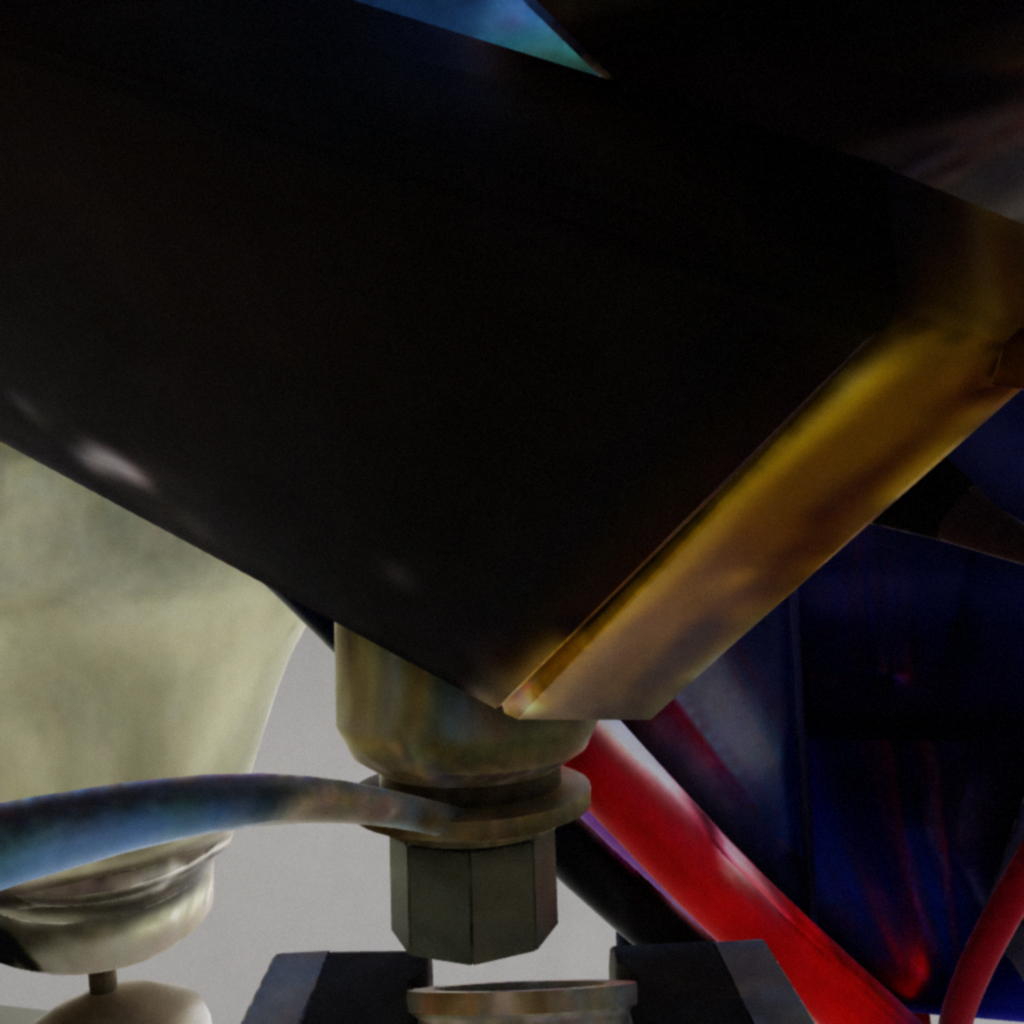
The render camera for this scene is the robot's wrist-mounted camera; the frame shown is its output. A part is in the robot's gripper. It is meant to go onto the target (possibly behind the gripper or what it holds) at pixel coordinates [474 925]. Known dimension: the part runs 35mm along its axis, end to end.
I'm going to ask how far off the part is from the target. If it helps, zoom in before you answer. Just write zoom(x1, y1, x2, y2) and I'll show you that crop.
zoom(340, 644, 720, 1024)
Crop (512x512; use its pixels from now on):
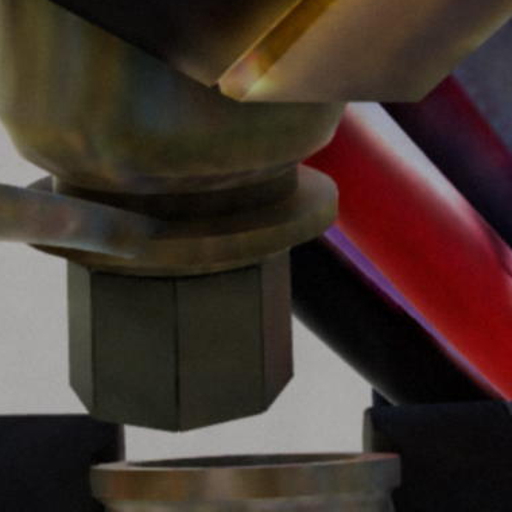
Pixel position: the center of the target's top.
(181,379)
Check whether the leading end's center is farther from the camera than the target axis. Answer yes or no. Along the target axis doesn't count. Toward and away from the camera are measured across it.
Yes
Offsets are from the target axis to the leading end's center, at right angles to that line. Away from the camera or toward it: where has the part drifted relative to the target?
Away from it
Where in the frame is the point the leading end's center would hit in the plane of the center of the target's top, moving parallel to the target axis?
(241,360)
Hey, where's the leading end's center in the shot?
(244,460)
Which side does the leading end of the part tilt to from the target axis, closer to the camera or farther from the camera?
Farther
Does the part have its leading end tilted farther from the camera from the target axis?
Yes
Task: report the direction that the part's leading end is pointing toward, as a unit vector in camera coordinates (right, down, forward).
[-0.03, -0.89, 0.45]
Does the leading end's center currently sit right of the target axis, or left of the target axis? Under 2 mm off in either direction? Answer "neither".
Right
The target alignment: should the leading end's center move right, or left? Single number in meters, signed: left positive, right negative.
0.0038
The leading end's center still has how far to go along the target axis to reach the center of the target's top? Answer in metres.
0.0062 m
